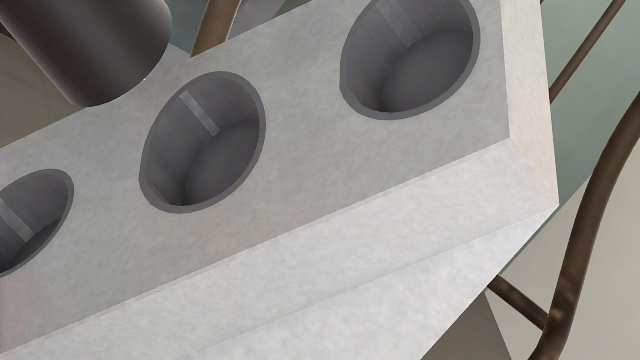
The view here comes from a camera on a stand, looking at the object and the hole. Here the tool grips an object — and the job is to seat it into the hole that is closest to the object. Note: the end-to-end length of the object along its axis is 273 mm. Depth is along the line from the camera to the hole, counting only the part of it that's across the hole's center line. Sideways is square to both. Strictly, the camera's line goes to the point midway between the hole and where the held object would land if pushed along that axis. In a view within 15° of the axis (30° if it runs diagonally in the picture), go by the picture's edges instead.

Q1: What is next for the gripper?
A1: Swing the object's rear end 7.1 deg closer to the camera, pivoting on its leading end. Move the object 0.0012 m right and 0.0103 m closer to the camera. Then slide it straight in.

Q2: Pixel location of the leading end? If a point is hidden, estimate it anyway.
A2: (121,52)

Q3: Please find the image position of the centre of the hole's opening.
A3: (202,139)

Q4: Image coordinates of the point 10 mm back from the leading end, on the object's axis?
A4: (94,20)

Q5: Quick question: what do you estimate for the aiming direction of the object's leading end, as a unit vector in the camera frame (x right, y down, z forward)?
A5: [0.56, 0.69, 0.46]

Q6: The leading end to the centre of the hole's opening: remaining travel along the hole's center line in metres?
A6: 0.0255 m

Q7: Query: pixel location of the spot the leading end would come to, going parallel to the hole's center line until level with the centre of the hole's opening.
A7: (184,125)

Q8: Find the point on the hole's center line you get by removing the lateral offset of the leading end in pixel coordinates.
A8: (139,65)
